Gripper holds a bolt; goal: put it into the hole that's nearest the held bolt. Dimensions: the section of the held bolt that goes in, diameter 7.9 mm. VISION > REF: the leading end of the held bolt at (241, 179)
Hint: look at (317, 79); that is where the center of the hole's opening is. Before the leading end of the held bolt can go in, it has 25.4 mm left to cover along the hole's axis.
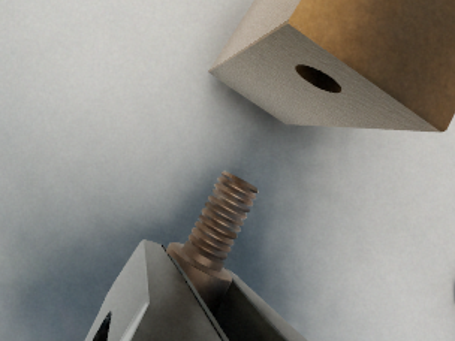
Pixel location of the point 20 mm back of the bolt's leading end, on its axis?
(190, 280)

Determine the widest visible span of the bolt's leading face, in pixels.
43 px

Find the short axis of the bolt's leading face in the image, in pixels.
1 px

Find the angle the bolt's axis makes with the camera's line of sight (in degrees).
89 deg

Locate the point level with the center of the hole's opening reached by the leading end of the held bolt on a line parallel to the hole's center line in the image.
(308, 67)

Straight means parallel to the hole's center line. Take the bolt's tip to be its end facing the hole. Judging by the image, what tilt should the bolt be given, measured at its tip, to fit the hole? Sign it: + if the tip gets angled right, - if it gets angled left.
5°

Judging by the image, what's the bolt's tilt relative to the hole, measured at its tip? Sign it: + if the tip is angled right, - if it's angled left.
-5°
